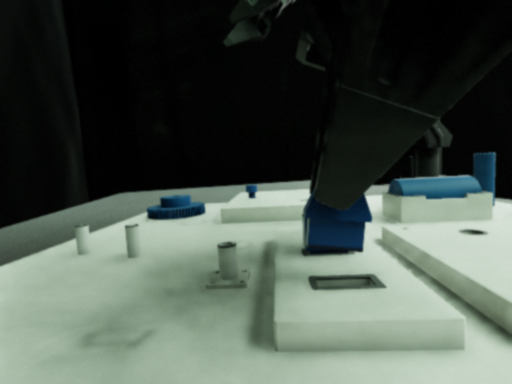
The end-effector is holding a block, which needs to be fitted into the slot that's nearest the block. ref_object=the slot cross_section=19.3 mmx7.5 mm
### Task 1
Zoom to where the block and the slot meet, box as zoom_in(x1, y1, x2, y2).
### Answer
zoom_in(230, 160, 400, 330)
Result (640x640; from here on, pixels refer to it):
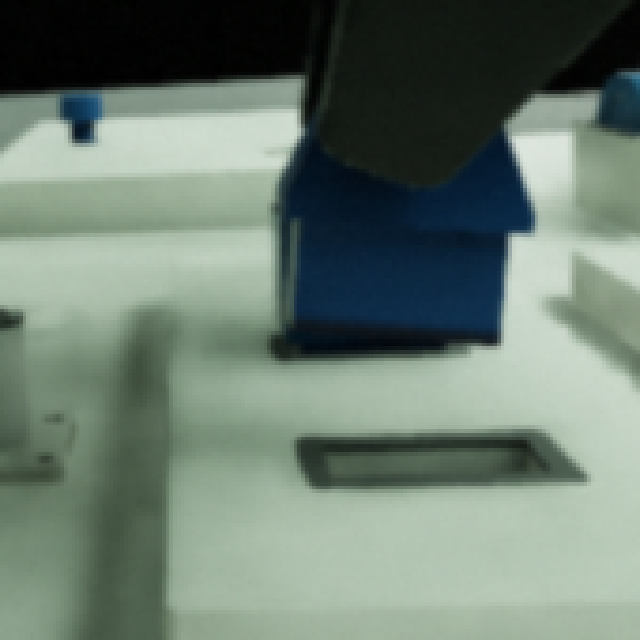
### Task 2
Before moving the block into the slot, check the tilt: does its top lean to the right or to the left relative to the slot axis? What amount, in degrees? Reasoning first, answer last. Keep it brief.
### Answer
Bottom at [388, 329]
10 mm back along its center line: [397, 221]
If it were straight, that would be at [384, 221]
The difference has a component of 12.1 px to the right
At about 11.44 px/mm, that's 12.1 / 11.44 = 1.1 mm
Its top leans asin(1.1 / 10) = 6° that way, so its bottom points to the left
Final answer: Right, 6 degrees
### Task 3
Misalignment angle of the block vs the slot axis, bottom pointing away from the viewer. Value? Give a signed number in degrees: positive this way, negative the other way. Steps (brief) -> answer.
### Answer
If it were straight, the block would be seen about 74° from end-on
It's seen about 76° from end-on
Its top leans 76 - 74 = 2° away from the viewer, so its bottom points toward the viewer
Final answer: -2
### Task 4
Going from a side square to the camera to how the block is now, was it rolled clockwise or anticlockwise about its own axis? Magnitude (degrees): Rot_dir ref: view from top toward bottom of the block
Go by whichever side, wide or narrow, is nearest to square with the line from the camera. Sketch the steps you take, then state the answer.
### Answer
Across its bottom, its midline runs from [288, 322] to [490, 337]
Square to the camera, that would run from [288, 317] to [493, 342]
So it's rolled about 11° anticlockwise
Final answer: Anticlockwise, 11 degrees
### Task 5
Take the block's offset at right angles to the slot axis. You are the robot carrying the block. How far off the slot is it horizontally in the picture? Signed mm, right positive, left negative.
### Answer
-3.4 mm
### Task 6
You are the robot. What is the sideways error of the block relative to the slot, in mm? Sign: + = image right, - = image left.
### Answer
-3.4 mm
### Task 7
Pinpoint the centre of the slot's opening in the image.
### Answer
[431, 458]
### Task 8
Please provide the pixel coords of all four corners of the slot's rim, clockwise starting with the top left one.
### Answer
[319, 445], [526, 439], [553, 471], [330, 477]
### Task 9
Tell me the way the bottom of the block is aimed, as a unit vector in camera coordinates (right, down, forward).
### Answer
[-0.05, 0.99, 0.09]
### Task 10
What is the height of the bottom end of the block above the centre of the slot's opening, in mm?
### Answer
12.1 mm
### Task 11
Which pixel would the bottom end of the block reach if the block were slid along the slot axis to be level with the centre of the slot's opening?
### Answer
[392, 457]
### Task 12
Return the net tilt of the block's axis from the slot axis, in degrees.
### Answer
6 degrees
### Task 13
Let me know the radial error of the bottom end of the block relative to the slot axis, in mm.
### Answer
3.4 mm
